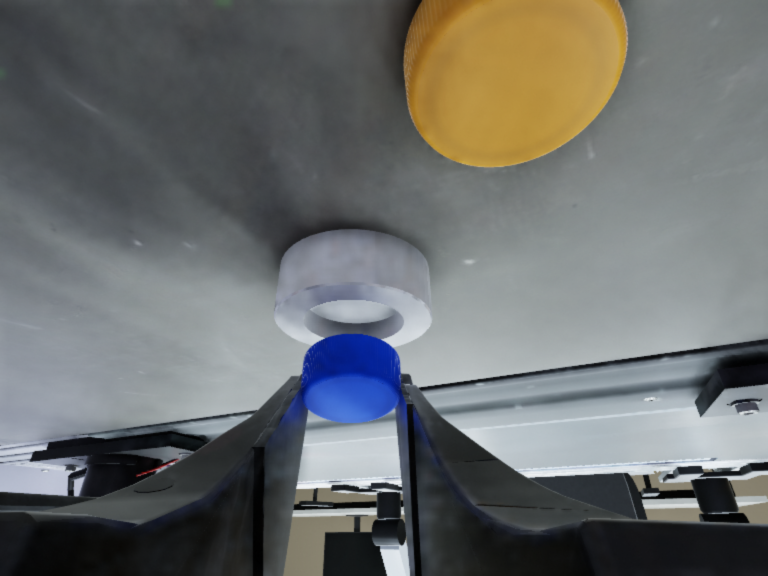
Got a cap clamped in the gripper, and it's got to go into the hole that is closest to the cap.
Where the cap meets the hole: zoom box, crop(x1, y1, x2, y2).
crop(280, 210, 470, 400)
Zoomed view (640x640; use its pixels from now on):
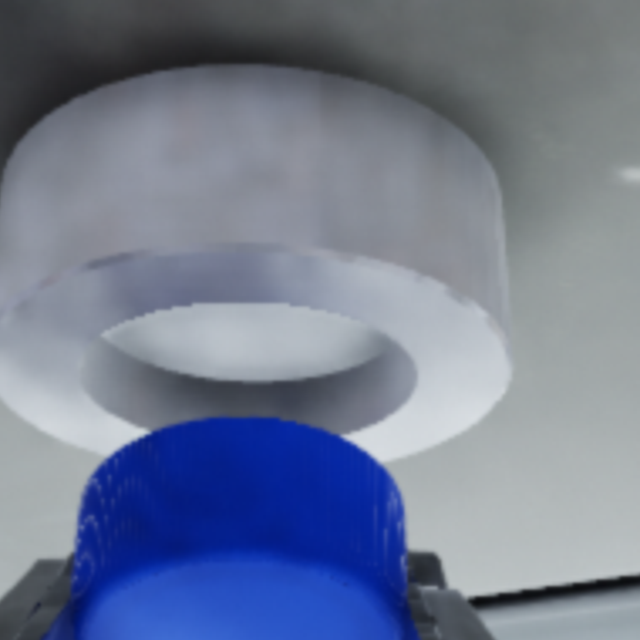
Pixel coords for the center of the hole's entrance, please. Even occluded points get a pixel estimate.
(248, 381)
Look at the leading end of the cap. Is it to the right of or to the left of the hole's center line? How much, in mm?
0 mm
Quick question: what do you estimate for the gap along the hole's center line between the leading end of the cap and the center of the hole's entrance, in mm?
16 mm
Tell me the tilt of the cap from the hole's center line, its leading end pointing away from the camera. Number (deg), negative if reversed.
16
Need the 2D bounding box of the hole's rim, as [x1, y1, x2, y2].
[78, 301, 417, 446]
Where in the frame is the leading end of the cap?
(243, 519)
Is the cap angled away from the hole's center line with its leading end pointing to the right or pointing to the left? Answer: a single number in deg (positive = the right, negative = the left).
0
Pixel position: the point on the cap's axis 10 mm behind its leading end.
(240, 610)
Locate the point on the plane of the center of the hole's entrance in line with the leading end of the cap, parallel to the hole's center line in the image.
(247, 370)
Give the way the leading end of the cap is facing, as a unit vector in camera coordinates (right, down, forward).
[-0.03, -0.70, 0.71]
